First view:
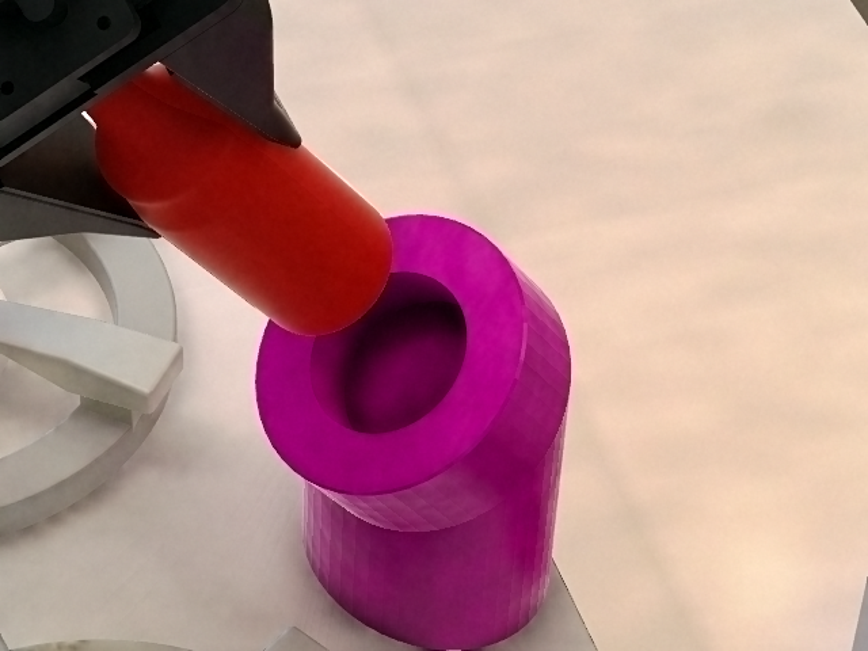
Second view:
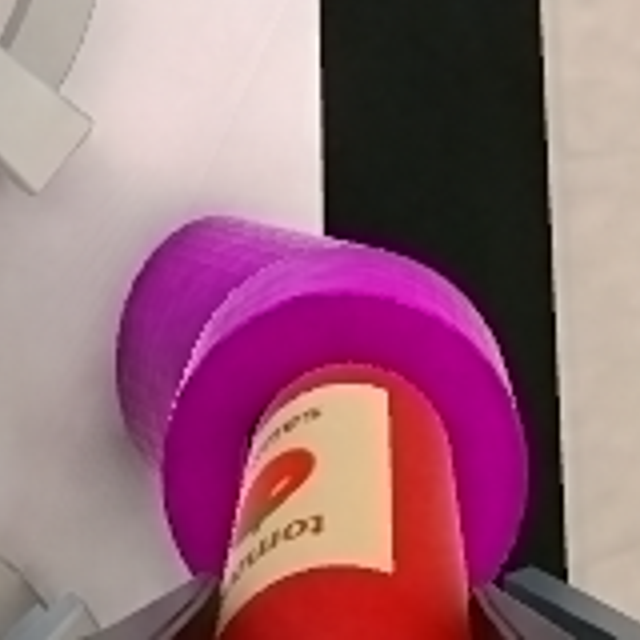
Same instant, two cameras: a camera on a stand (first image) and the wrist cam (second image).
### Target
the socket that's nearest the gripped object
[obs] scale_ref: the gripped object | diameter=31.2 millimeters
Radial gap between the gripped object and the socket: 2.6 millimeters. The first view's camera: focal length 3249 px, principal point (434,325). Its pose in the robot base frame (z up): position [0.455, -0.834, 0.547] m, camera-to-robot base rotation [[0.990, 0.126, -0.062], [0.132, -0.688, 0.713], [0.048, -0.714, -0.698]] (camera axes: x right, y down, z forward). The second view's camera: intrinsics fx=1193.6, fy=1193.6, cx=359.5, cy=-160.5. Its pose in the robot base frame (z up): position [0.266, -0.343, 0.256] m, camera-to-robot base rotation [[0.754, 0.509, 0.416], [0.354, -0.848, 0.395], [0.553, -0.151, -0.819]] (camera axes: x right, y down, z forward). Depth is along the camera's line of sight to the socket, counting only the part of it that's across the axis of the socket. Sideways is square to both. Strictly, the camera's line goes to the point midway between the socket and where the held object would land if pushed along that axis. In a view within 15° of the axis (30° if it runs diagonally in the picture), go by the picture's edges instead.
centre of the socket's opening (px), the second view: (344,474)
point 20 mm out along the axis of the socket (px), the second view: (342,541)
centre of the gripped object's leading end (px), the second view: (350,459)
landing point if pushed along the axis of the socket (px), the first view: (370,304)
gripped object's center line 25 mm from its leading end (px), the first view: (270,220)
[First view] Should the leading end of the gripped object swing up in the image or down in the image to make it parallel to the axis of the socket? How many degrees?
1° down
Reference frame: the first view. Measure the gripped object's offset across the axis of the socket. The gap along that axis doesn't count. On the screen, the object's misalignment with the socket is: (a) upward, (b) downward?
(a) upward
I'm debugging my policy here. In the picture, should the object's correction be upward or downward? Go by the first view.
Downward
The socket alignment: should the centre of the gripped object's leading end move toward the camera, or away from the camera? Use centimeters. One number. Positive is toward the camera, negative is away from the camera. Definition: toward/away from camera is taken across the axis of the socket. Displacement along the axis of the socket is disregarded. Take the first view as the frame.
1.13
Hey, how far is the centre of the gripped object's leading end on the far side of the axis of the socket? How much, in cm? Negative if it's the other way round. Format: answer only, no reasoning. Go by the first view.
1.13
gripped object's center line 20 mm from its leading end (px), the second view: (348,532)
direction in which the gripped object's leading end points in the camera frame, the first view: [0.44, 0.37, 0.82]
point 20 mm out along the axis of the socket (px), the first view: (344,315)
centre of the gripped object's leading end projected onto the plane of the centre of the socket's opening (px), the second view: (351,402)
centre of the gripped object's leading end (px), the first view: (328,268)
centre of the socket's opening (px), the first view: (387,351)
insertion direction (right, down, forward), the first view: [0.43, 0.38, 0.82]
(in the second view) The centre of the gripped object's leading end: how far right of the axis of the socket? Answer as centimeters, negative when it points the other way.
0.10
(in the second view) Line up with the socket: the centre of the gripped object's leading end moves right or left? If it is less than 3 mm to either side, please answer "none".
none
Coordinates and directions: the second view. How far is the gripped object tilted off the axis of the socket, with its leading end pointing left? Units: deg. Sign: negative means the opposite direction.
-1
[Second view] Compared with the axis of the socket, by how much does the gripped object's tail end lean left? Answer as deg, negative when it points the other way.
1
